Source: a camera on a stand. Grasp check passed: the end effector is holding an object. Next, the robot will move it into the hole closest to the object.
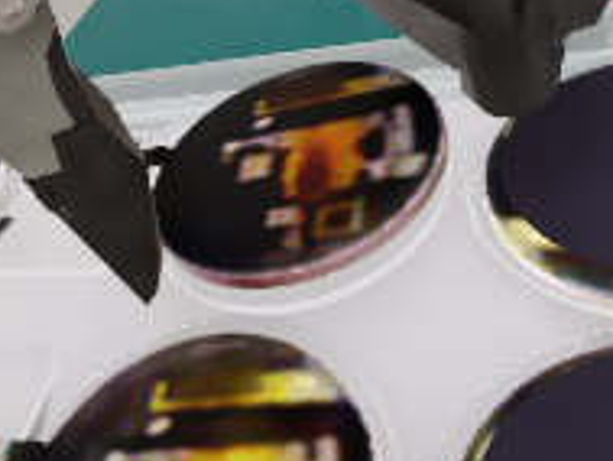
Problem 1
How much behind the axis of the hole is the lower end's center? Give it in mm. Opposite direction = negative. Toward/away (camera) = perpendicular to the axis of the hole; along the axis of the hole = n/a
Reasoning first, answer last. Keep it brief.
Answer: Lower end at (296, 170), hole at (293, 181)
Gap along the axis ≈ 6.6 mm
Pushed straight in, it lands at (310, 201)
Its miss has a component of 25.6 px toward the viewer
Scale that way ≈ 4.18 px/mm
Offset = 25.6 / 4.18 = 6.1 mm
So: -6.1
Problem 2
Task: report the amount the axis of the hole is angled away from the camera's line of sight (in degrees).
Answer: 51
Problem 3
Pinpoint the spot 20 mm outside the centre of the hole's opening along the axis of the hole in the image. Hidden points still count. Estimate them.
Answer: (250, 83)
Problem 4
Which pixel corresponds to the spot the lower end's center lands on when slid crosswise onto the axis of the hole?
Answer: (280, 150)
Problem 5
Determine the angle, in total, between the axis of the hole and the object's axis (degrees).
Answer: 1
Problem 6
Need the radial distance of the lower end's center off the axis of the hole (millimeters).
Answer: 6.2
